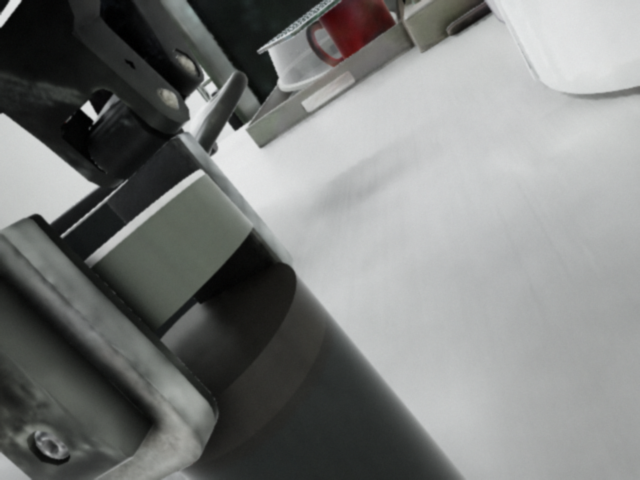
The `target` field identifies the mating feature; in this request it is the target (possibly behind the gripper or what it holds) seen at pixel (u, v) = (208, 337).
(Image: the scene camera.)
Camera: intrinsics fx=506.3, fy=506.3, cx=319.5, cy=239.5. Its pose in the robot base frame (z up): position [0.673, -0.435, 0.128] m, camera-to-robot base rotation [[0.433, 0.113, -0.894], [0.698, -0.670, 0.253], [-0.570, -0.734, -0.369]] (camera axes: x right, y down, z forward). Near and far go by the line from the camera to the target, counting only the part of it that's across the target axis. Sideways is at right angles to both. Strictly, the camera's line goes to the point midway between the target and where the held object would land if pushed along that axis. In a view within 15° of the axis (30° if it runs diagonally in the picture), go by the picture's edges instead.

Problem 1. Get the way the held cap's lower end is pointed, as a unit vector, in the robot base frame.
[0.18, 0.01, -0.98]
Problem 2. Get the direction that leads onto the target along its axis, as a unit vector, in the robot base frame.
[0.00, 0.00, -1.00]
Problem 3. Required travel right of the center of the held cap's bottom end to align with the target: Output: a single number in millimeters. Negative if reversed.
+0.8
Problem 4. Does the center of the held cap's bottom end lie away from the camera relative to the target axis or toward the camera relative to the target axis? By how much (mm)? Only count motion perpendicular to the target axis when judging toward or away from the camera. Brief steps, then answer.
Lower end at (166, 301), target at (208, 337)
Gap along the axis ≈ 10.9 mm
Pushed straight on, it lands at (207, 343)
Its miss has a component of 3.0 px toward the camera
Scale that way ≈ 2.03 px/mm
Offset = 3.0 / 2.03 = 1.5 mm
=> Toward, 1.5 mm
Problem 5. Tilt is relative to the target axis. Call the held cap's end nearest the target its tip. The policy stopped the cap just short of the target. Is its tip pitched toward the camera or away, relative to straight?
Its tip is pitched toward the camera.
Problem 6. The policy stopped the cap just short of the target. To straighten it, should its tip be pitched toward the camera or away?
Its tip should be pitched away from the camera.
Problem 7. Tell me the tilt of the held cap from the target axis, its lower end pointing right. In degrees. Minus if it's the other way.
0
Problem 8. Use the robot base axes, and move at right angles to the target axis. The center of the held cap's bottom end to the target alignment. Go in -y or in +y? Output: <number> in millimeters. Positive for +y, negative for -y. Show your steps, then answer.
Move right ≈ 0.8 mm, along [-0.04, 1.00, 0.00]
Move away from the camera ≈ 1.5 mm, along [-1.00, -0.04, 0.00]
y: 0.8 × 1.0 + 1.5 × -0.04 = 0.7 mm
=> +0.7
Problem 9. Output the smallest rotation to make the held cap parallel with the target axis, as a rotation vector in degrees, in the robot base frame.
[-1, 10, 0]
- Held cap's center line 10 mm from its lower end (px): (124, 260)
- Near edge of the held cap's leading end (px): (175, 312)
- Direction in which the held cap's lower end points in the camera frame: [0.65, 0.73, 0.20]
